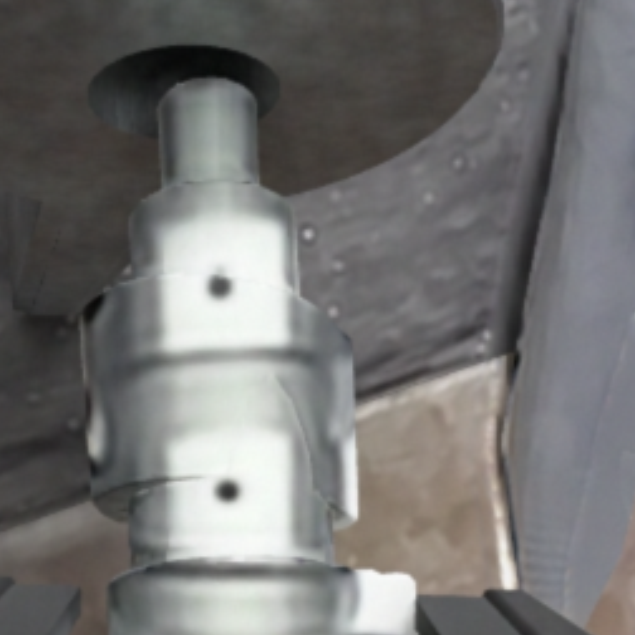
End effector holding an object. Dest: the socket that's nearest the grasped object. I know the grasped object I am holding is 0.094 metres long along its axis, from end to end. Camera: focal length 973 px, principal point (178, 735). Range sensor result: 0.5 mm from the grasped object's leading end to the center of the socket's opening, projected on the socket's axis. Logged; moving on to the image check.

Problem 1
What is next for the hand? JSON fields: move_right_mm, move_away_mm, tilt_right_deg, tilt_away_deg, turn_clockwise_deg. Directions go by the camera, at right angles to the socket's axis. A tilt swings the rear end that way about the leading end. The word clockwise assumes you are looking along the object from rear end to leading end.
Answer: {"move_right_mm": -2.3, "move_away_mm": -0.7, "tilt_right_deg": 0, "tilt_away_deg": 4, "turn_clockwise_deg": 0}
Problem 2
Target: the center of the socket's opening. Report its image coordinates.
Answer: (184, 96)
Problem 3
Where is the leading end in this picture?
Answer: (207, 103)
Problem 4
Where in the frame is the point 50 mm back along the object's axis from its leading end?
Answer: (225, 597)
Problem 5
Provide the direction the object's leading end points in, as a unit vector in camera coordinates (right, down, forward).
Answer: [-0.04, -1.00, -0.07]
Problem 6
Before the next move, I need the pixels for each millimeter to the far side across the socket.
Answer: 4.9
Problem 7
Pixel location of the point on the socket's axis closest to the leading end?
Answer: (184, 101)
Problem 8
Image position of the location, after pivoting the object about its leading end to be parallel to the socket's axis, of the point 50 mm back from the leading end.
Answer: (227, 598)
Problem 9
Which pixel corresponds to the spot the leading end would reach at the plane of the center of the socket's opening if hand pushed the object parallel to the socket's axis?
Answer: (206, 98)
